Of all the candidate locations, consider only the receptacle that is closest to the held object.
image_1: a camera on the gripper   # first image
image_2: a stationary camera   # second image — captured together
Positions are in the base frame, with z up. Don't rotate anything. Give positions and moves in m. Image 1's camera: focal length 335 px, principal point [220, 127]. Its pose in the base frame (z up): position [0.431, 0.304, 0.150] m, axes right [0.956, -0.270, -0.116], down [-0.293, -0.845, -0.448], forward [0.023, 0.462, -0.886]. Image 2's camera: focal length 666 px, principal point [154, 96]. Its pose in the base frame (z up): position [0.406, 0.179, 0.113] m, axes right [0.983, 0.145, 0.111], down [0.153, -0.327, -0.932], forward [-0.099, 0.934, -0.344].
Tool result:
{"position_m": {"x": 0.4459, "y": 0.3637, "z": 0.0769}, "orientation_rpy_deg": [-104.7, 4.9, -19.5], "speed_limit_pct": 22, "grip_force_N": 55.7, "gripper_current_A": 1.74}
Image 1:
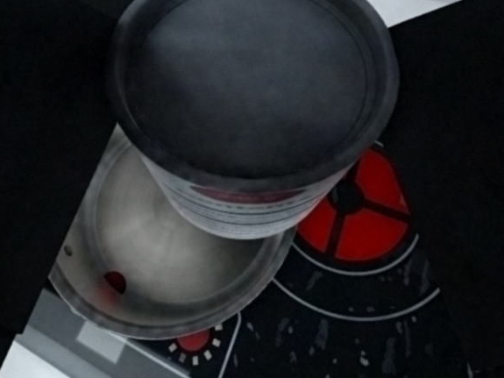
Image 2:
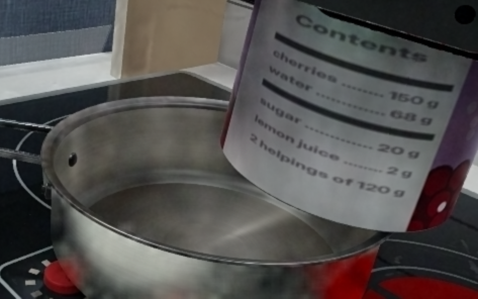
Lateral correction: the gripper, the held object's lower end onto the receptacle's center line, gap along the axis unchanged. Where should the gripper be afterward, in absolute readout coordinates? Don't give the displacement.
{"x": 0.4151, "y": 0.3615, "z": 0.0769}
